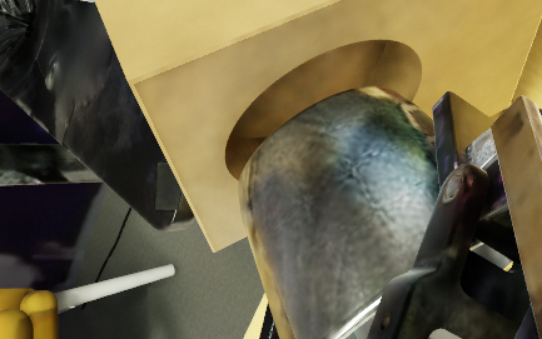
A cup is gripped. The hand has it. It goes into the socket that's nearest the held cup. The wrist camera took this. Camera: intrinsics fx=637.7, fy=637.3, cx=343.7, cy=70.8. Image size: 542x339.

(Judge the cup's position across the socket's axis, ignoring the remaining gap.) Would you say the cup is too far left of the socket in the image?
Yes

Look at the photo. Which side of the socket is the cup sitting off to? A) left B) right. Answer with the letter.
A

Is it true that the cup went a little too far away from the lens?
Yes

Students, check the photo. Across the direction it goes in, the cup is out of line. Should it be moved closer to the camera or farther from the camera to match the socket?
Closer

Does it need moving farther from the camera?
No.

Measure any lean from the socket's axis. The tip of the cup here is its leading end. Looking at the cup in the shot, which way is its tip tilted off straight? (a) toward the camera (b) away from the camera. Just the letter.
a

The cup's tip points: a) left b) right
a

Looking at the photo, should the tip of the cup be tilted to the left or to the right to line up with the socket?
To the right.

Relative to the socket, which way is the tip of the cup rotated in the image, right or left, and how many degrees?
Left, 2.1 degrees
